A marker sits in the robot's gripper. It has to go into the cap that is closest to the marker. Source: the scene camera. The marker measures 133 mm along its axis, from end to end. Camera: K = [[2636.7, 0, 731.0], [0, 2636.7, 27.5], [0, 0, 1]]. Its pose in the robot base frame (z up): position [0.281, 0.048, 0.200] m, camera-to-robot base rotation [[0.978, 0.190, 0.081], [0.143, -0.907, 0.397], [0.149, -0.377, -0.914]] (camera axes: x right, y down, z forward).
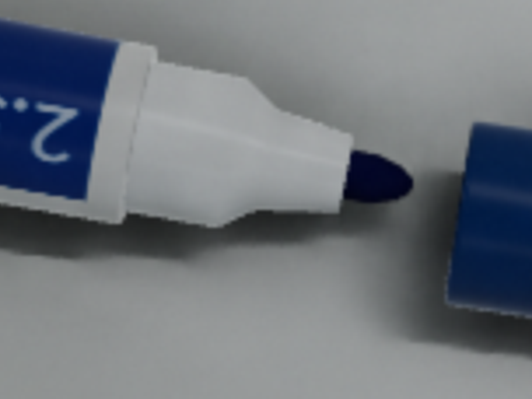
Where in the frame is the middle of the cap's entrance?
(457, 211)
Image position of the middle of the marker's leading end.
(413, 186)
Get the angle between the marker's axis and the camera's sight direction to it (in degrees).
87
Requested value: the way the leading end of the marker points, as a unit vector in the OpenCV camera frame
[0.97, 0.19, 0.15]
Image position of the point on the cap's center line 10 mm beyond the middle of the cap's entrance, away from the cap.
(343, 195)
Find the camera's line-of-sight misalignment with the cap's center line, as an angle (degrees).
90
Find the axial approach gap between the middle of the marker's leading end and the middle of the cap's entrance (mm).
4.2
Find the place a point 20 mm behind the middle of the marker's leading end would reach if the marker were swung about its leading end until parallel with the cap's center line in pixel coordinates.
(184, 152)
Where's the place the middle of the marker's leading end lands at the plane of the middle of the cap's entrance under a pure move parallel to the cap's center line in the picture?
(460, 193)
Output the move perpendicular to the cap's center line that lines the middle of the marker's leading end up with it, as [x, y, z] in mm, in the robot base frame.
[0.1, -2.3, 1.6]
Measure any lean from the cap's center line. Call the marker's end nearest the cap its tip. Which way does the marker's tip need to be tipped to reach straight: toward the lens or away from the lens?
Toward the lens, by 4°.
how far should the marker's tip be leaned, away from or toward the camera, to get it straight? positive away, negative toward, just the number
-4°
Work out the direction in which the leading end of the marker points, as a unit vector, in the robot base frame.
[1.00, 0.03, -0.07]
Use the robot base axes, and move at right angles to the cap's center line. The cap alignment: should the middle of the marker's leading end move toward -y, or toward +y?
-y
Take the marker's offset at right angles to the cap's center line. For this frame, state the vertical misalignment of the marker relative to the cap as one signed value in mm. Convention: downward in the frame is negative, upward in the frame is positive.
+1.6 mm
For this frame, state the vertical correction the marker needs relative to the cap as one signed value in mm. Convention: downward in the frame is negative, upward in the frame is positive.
-1.6 mm
